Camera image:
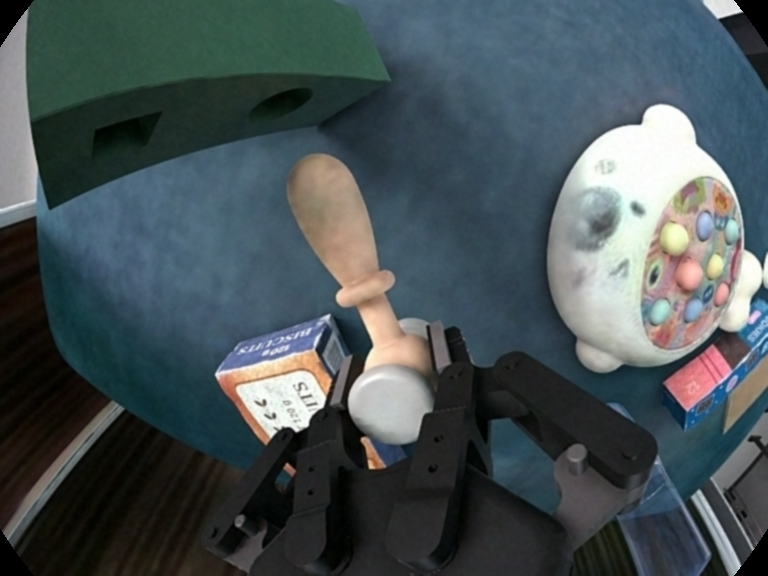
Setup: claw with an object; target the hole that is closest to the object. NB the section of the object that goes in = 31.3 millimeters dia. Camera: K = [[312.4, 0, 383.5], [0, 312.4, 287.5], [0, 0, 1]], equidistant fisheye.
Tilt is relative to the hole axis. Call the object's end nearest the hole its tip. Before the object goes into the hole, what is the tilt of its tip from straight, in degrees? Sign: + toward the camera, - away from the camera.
-14°

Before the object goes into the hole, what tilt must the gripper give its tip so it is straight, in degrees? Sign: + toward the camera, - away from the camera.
+14°

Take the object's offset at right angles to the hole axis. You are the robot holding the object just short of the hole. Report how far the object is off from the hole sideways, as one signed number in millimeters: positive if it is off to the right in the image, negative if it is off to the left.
+2.3 mm

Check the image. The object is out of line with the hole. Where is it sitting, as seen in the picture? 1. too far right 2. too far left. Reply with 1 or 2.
1

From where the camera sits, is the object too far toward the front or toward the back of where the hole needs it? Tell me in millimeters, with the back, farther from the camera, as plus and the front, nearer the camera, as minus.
+4.2 mm

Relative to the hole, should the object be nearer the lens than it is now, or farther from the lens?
Nearer

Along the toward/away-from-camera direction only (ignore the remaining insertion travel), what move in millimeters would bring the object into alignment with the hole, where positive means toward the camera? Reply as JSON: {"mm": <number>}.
{"mm": 4.2}
